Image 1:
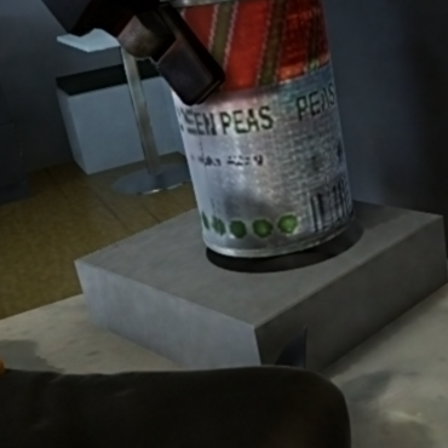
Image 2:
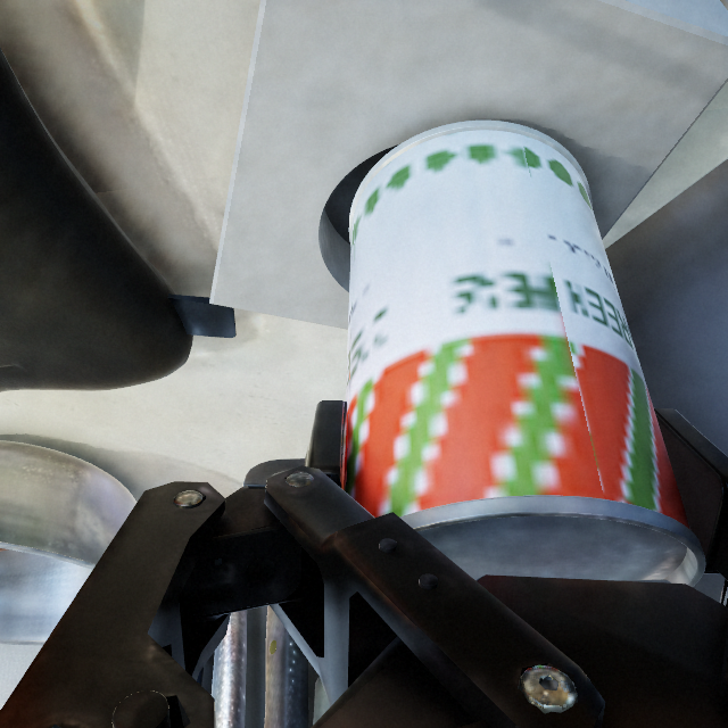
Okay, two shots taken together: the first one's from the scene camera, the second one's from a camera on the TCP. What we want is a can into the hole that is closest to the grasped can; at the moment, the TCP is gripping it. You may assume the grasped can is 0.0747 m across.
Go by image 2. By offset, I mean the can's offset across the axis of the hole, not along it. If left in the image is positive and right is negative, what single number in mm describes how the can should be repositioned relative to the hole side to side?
+11.0 mm
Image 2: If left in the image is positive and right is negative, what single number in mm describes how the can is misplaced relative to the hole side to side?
-11.0 mm
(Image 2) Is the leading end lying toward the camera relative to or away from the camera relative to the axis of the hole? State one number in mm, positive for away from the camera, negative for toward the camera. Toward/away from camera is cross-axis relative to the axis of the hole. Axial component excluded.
-5.7
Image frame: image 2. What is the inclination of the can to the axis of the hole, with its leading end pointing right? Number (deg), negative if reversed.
1
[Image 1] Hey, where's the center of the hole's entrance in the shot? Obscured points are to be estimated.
(284, 237)
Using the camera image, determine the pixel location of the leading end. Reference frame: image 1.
(279, 223)
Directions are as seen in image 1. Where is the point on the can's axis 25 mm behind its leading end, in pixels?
(270, 175)
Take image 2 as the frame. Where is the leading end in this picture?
(467, 226)
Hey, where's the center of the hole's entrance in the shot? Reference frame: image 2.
(434, 239)
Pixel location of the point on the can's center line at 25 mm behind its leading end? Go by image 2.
(474, 283)
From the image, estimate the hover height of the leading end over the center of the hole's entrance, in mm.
3.1 mm
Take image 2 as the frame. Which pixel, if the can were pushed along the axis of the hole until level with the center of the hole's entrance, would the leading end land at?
(466, 220)
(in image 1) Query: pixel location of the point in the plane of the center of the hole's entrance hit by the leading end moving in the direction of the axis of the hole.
(280, 229)
